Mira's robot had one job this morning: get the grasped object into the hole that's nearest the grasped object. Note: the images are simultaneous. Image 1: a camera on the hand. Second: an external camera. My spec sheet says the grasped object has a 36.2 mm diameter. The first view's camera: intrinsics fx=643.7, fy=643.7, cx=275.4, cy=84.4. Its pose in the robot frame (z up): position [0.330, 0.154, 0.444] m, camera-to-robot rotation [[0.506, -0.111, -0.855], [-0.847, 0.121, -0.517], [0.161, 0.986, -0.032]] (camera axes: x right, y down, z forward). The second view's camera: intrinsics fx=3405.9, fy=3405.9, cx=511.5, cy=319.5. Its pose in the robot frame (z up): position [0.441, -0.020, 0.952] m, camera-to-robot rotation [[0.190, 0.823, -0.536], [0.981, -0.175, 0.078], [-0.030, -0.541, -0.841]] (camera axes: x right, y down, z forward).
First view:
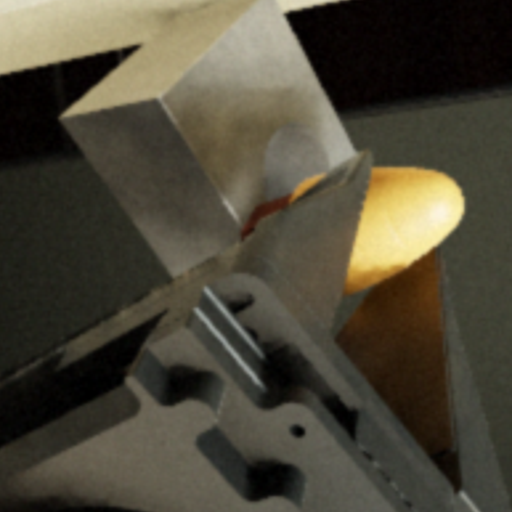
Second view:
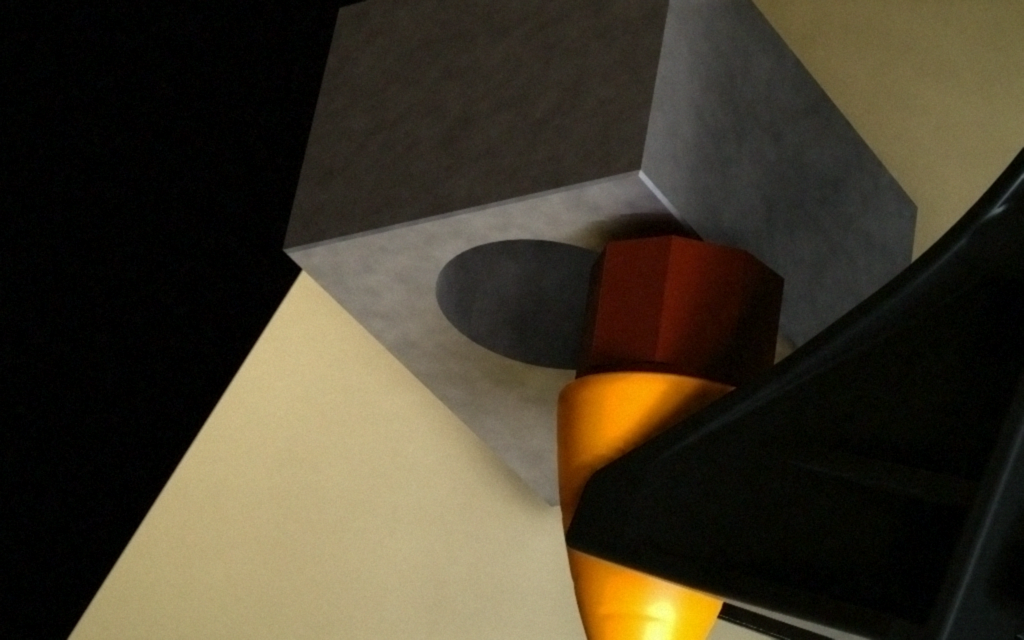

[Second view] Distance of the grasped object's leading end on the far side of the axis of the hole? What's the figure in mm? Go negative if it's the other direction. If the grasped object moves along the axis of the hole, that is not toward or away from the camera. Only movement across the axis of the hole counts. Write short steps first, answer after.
The second view: leading end at (687, 270), hole at (550, 306)
The first view: leading end at (274, 251), hole at (299, 176)
Let g be the gap along the axis, d the offset away from the second view's camera, and s the offset to the right in the second view
s ≈ 21.3 mm
In the second view it looks -9.8 mm out along the axis: 0.84 g + 0.54 d - 0.01 s = -9.8
In the first view it looks 23.8 mm across the axis (down is positive): -1.0 d + 0.05 s = 23.8
Solving: g = 3.2 mm, d = -22.7 mm
Answer: -22.7
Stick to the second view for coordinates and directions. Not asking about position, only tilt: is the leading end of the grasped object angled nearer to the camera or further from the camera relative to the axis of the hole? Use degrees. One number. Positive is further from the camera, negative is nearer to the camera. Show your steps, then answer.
Leading end at (687, 270)
50 mm back along its center line: (651, 566)
If it were straight, that would be at (645, 536)
The difference has a component of 36.5 px further from the camera
At about 3.07 px/mm, that's 36.5 / 3.07 = 11.9 mm
Its back end leans asin(11.9 / 50) = 14° that way, so its leading end points nearer to the camera
Answer: -14
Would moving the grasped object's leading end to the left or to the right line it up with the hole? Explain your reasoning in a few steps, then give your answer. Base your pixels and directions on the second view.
Leading end at (687, 270), hole at (550, 306)
Gap along the axis ≈ 3.1 mm
Pushed straight in, it lands at (690, 254)
Its miss has a component of 128.4 px to the right
Scale that way ≈ 6.03 px/mm
Offset = 128.4 / 6.03 = 21.3 mm
Answer: left
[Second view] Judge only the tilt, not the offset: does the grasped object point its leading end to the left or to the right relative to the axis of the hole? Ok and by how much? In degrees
2° left
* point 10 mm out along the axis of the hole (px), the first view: (321, 174)
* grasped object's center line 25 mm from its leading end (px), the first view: (331, 233)
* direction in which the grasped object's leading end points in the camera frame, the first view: [-0.69, 0.38, 0.61]
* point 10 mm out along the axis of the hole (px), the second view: (541, 356)
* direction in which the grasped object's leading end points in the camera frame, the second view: [0.13, -0.94, 0.31]
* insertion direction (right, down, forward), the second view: [0.16, -0.83, 0.53]
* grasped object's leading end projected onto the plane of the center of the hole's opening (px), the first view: (267, 251)
